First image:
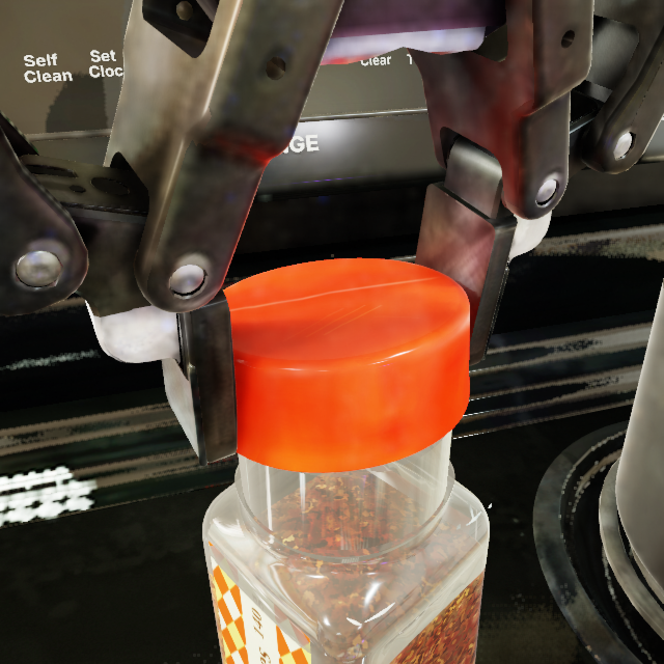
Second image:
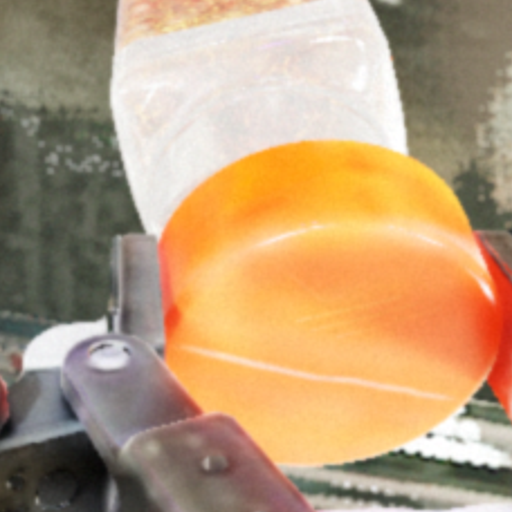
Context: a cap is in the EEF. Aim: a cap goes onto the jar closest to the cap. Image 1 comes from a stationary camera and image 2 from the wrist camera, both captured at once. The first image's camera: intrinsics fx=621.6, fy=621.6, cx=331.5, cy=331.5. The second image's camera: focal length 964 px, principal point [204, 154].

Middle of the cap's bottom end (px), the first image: [338, 393]
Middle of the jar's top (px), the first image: [342, 403]
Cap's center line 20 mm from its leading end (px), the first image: [330, 309]
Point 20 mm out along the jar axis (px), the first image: [341, 325]
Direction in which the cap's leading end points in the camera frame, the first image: [0.08, 0.90, 0.42]
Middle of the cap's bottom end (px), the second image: [310, 267]
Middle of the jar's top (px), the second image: [284, 265]
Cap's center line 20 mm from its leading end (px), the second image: [329, 352]
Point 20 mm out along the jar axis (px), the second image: [297, 340]
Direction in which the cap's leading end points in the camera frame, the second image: [-0.07, -0.58, 0.81]
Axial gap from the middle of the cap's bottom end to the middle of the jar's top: 6.1 mm
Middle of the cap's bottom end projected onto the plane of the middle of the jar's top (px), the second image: [305, 246]
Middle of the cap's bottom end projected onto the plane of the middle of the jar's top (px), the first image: [338, 417]

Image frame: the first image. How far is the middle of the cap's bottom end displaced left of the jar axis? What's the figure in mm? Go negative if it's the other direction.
0.9

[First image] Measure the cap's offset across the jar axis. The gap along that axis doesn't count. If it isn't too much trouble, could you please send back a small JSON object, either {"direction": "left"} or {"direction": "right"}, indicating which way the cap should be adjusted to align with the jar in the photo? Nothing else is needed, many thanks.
{"direction": "right"}

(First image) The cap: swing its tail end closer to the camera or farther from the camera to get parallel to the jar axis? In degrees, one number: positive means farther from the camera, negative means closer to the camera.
-2

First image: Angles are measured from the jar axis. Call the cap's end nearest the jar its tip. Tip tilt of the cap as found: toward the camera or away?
As found, the tip is tilted 2° toward the camera.

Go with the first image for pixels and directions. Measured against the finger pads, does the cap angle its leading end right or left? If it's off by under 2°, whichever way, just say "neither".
neither

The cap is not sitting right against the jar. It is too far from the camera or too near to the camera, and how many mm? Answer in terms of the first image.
Too near to the camera, by 5.6 mm.

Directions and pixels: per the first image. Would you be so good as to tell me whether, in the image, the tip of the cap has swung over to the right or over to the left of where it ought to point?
It has swung 3° over to the right.

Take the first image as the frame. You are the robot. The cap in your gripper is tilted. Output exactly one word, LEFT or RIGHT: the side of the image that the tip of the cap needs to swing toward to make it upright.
LEFT
